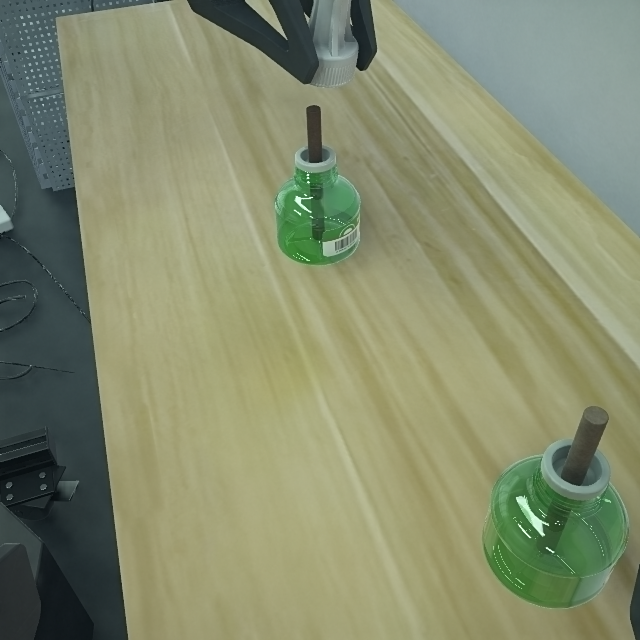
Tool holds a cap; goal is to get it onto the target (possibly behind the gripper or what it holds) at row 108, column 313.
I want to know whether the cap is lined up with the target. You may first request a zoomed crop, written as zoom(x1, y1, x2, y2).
zoom(240, 0, 400, 160)
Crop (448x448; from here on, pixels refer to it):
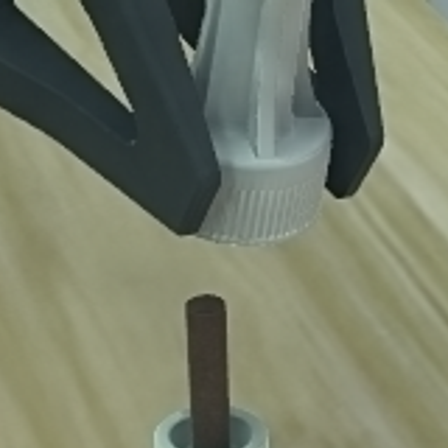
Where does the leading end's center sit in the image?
[232, 195]
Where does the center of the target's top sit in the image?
[205, 303]
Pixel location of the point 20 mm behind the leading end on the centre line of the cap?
[248, 79]
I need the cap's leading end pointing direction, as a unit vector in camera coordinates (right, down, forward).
[-0.12, 0.63, 0.77]
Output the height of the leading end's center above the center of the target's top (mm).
23.5
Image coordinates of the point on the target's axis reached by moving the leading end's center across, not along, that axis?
[200, 172]
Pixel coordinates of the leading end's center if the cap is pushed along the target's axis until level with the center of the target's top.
[236, 326]
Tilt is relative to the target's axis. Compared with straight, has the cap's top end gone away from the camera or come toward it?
Toward
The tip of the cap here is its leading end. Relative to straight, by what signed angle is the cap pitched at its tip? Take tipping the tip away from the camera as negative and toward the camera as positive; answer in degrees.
-6°
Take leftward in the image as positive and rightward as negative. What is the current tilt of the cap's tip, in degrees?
9°
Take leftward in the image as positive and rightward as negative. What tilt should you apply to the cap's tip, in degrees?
-9°
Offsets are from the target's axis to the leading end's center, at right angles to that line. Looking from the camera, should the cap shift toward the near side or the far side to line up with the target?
Far side
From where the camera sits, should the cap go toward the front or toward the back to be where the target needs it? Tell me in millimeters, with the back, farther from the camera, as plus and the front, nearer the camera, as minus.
+8.7 mm
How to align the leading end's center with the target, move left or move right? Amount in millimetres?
5.1 mm left
